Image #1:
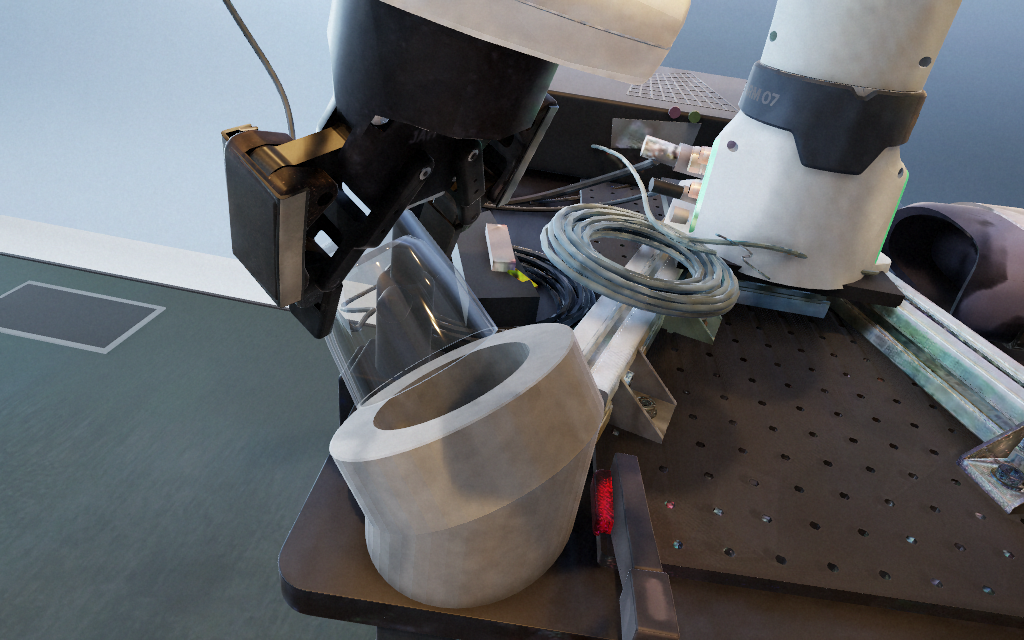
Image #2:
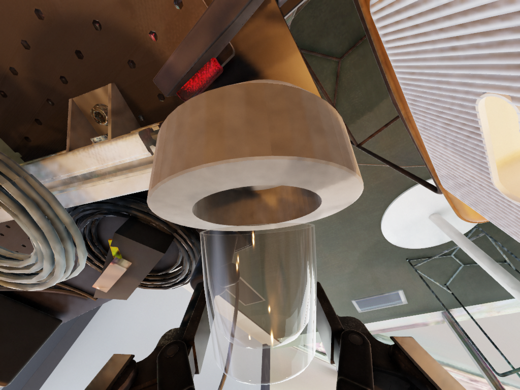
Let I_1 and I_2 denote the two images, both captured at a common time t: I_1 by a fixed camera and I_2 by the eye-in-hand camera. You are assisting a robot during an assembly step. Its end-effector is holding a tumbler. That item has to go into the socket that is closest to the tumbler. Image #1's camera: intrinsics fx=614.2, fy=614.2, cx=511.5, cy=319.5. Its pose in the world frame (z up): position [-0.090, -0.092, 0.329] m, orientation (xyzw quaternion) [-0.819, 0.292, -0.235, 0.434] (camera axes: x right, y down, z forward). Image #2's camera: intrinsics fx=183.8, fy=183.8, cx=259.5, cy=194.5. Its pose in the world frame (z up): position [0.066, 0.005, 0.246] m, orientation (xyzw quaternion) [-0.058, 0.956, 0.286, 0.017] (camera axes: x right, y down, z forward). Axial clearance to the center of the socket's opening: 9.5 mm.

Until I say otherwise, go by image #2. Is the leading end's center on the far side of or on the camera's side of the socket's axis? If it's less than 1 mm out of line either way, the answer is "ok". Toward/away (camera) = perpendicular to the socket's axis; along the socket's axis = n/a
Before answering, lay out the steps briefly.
Image #2: leading end at [257, 230], socket at [257, 211]
Image #1: leading end at [428, 366], socket at [451, 382]
Let g be the gap along the axis, d the offset away from image #2's camera, and s the offset to the right in image #2
s ≈ -1.0 mm
In image #2 it looks 13.0 mm out along the axis: 0.96 g + 0.29 d = 13.0
In image #1 it looks -6.6 mm across the axis (right is positive): -0.56 d - 0.83 s = -6.6
Solving: g = 9.5 mm, d = 13.3 mm
Answer: far side
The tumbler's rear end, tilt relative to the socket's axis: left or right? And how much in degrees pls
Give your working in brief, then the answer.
Leading end at [257, 230]
50 mm back along its center line: [262, 311]
If it were straight, that would be at [263, 314]
The difference has a component of 0.7 px left
At about 1.64 px/mm, that's 0.7 / 1.64 = 0.4 mm
Its rear end leans asin(0.4 / 50) = 0° that way
Answer: 0°
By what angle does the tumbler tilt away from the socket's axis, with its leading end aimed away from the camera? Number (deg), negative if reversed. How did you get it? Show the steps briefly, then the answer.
If it were straight, the tumbler would be seen about 79° from end-on
It's seen about 86° from end-on
Its rear end leans 86 - 79 = 7° away from the camera, so its leading end points towards the camera
Answer: -7
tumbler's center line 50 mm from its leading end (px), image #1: [376, 275]
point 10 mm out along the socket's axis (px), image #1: [442, 364]
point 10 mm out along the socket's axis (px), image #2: [258, 226]
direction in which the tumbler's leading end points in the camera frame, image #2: [-0.07, -0.96, 0.26]
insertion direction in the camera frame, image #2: [-0.07, -0.92, 0.37]
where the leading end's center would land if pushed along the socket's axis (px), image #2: [256, 217]
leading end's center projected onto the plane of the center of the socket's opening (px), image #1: [436, 383]
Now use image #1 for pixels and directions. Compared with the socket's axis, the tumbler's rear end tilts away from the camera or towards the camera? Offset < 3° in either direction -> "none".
away
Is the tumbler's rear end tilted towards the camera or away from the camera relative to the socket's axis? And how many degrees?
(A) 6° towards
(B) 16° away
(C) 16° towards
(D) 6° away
D
